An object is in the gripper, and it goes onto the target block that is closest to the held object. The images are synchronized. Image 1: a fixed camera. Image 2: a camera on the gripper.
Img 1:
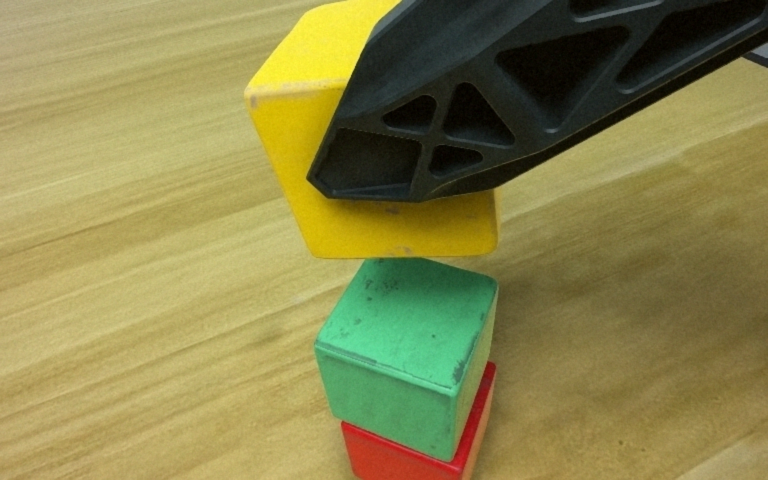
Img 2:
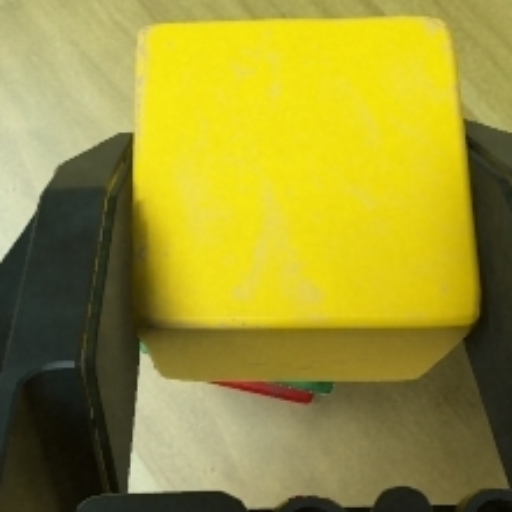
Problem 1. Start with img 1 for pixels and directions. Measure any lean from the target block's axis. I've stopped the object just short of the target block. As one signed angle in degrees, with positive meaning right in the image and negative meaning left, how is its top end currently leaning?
-8°

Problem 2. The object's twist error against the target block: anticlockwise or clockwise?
The twist error is anticlockwise.

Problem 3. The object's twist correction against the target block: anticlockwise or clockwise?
The twist correction is clockwise.

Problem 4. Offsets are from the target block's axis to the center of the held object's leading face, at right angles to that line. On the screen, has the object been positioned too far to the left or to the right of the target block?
It has been positioned too far to the right.

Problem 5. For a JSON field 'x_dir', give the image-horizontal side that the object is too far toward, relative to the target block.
right

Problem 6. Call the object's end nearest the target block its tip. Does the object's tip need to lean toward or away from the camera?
It needs to lean away from the camera.

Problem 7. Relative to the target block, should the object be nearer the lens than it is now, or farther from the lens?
Nearer

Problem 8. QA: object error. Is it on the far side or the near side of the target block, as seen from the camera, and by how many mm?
Far side, 5 mm

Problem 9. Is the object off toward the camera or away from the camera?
away from the camera
